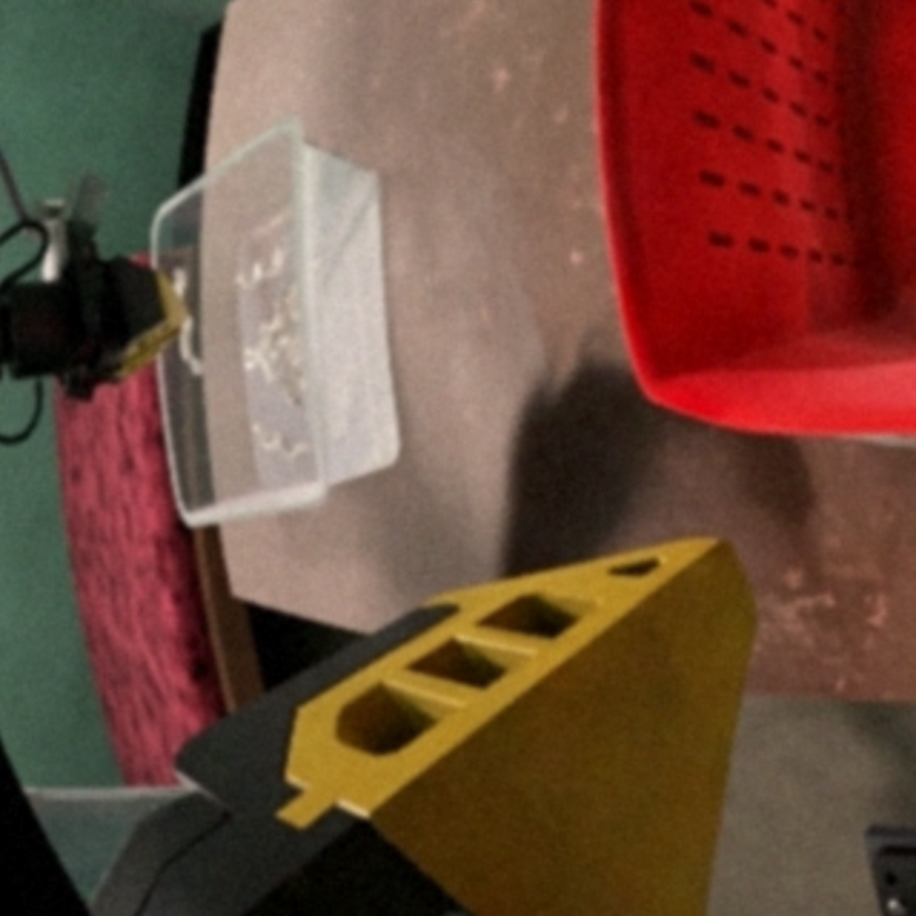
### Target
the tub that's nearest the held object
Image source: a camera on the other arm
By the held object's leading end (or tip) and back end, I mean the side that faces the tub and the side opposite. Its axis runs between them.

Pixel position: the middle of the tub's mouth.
(219, 337)
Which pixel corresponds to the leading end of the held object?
(189, 323)
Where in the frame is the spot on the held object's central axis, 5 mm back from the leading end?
(183, 324)
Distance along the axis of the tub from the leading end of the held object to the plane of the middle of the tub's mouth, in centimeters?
Unclear from this far: about 0.00 to 4.60 cm. A closer look would help.
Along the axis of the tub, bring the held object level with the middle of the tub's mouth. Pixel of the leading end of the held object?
(197, 323)
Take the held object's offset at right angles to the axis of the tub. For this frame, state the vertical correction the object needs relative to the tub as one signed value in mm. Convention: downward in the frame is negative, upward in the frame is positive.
-8.6 mm
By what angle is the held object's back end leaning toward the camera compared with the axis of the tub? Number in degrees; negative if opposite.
-3
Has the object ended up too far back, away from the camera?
Yes
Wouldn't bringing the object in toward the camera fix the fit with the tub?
Yes
